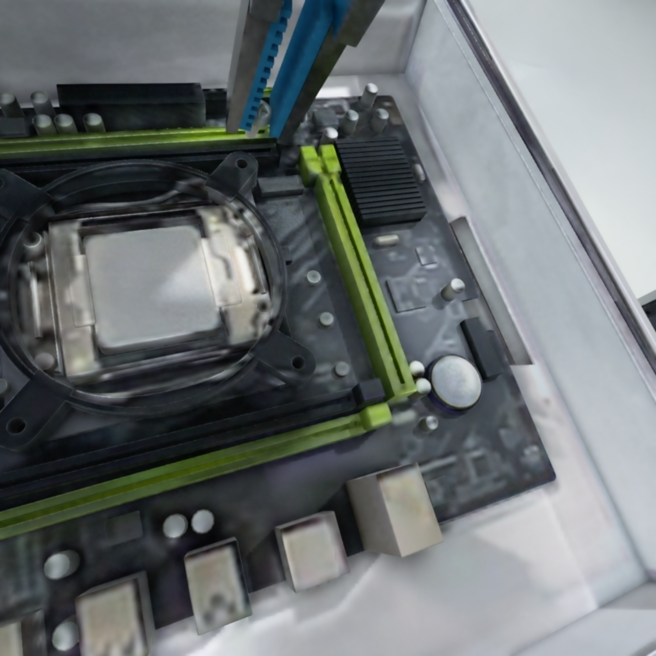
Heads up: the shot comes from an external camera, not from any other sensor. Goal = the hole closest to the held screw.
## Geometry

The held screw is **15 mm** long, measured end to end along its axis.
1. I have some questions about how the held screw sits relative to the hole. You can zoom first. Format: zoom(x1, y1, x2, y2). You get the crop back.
zoom(190, 40, 320, 170)
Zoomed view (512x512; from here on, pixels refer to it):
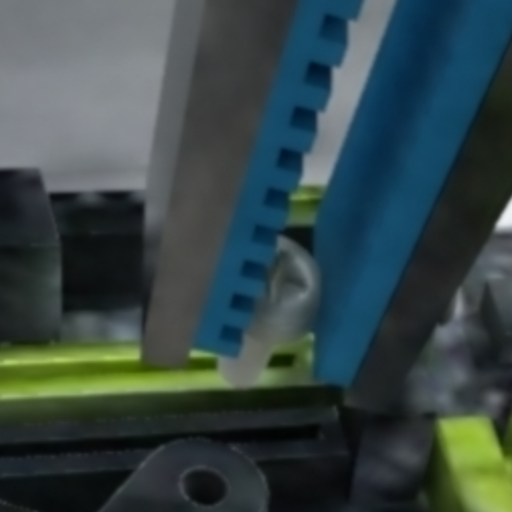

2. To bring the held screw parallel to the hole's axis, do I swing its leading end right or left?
Right

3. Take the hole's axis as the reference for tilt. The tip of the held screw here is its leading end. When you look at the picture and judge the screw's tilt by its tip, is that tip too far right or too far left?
The tip is too far left.

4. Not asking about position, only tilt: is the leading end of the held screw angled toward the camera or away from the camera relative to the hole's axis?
Away

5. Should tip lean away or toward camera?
toward

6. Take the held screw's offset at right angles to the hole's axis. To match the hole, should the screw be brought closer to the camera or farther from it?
Closer

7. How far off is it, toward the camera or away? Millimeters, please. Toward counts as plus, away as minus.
-2.5 mm

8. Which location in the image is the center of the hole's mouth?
[204, 486]

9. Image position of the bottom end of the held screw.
[238, 369]

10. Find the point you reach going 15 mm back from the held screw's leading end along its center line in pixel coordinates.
[276, 277]

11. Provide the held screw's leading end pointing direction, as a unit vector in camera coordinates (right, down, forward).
[-0.36, 0.10, 0.93]

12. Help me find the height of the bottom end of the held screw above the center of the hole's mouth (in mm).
12.7 mm
